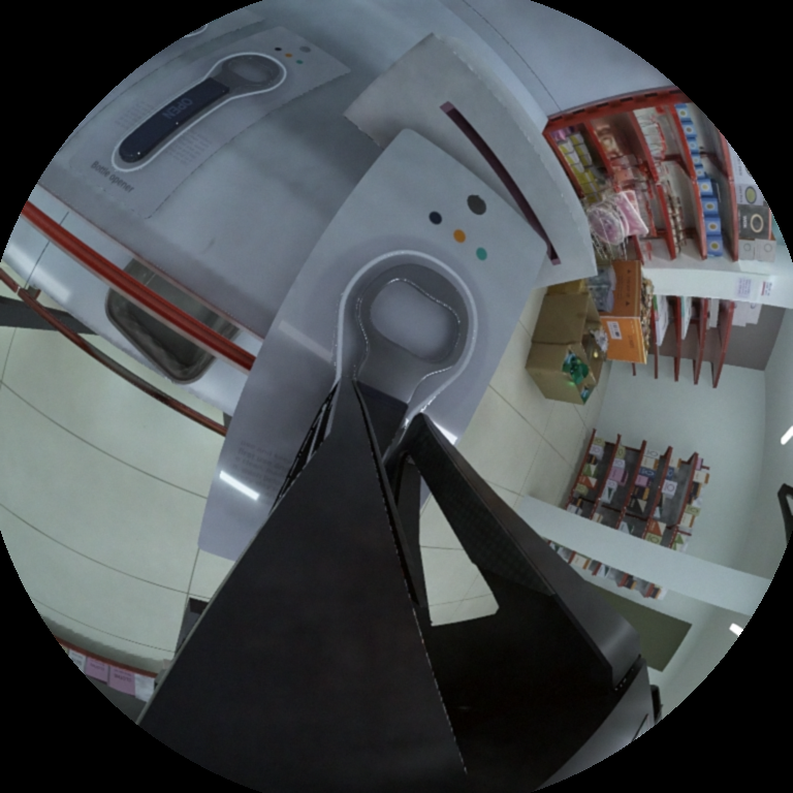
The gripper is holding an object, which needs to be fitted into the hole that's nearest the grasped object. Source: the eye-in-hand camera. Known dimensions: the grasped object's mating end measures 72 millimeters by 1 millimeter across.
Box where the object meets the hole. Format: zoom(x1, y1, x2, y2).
zoom(250, 40, 730, 520)
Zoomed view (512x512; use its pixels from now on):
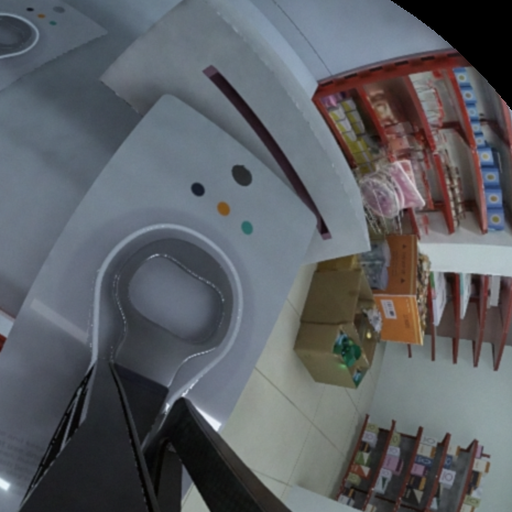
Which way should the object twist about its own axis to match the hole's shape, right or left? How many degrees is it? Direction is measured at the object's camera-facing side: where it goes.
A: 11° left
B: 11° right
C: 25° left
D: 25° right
B
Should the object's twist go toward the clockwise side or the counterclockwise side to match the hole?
clockwise
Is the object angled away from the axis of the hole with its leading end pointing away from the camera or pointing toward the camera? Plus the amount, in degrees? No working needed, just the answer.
20° toward
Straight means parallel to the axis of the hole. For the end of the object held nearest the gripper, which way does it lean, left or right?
left
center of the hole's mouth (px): (280, 158)
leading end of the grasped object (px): (252, 155)
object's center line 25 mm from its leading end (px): (225, 204)
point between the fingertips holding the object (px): (133, 397)
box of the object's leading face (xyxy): [166, 93, 317, 218]
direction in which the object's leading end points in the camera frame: [0.45, -0.89, -0.05]
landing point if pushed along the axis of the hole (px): (254, 149)
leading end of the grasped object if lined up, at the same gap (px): (280, 163)
